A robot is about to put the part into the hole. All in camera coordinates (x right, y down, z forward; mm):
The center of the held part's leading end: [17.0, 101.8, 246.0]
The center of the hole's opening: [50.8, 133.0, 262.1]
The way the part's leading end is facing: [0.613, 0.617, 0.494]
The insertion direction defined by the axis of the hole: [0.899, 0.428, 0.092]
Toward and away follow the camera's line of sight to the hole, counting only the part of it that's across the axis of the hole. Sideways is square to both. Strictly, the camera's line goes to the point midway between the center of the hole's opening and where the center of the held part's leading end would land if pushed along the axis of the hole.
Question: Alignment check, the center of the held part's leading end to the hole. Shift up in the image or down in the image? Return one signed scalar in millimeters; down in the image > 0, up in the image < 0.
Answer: +8.6
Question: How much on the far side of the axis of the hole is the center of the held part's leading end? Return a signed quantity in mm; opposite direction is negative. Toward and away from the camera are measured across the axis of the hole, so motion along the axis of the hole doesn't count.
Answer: -16.0
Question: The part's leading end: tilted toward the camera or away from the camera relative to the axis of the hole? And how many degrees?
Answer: Away, 29.8°
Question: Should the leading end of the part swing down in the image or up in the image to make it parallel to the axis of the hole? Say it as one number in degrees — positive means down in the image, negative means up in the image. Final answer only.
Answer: -7.5
